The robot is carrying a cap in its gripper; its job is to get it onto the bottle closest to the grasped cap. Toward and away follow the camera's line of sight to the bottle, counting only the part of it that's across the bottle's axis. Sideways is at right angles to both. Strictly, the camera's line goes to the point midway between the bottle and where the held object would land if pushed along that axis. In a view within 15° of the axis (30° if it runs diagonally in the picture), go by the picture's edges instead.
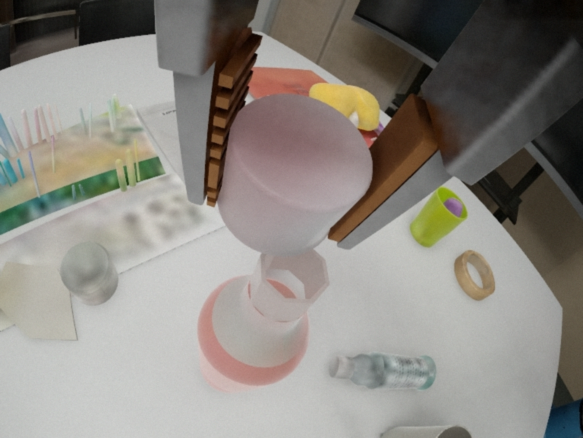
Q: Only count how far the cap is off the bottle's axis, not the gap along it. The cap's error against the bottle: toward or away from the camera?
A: Away
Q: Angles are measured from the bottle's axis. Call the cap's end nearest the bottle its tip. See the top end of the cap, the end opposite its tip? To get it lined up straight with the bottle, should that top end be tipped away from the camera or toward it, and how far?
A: Away from the camera, 12.4 degrees.
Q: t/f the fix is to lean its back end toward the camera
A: false
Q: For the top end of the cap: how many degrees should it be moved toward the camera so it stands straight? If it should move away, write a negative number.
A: -12.4°
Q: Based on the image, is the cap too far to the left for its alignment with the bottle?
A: Yes
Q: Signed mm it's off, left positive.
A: 13.9 mm
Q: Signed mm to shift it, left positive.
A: -13.9 mm
